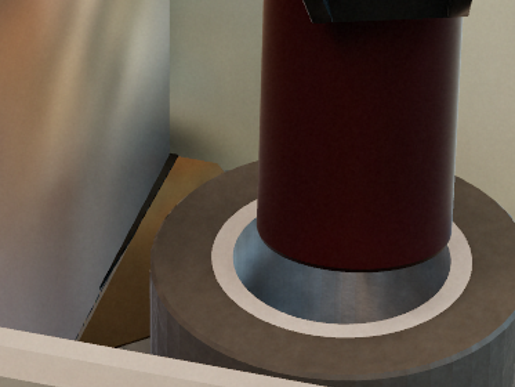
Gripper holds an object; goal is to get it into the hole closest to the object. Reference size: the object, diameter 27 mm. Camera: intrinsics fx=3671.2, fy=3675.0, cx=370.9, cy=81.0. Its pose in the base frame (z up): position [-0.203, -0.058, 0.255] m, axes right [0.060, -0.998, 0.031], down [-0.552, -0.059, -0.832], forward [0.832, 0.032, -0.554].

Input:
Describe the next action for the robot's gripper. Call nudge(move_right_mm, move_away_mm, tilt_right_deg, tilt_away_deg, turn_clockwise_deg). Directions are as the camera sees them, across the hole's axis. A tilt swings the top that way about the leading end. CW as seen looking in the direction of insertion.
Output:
nudge(-1.5, 3.5, 0, -11, 0)

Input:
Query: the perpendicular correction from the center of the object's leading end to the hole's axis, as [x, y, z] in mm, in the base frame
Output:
[3.4, 1.7, 0.0]

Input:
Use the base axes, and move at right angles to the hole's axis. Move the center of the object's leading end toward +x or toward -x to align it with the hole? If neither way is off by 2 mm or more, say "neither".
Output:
+x

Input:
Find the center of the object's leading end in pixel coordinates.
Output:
(353,232)

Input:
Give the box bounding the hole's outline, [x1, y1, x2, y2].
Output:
[232, 194, 451, 324]

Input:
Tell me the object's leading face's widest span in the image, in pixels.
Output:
195 px

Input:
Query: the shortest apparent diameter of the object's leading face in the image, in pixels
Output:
82 px

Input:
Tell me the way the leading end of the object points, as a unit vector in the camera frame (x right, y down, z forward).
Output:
[-0.04, 0.92, 0.38]

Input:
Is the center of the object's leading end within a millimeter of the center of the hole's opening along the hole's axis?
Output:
no

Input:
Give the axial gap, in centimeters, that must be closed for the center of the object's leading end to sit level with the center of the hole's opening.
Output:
0.7 cm

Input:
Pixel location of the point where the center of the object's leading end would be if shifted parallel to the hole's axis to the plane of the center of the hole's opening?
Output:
(352,273)

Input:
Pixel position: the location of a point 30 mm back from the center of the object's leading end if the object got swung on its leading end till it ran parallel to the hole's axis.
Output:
(360,50)

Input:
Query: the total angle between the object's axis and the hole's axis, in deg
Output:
11°
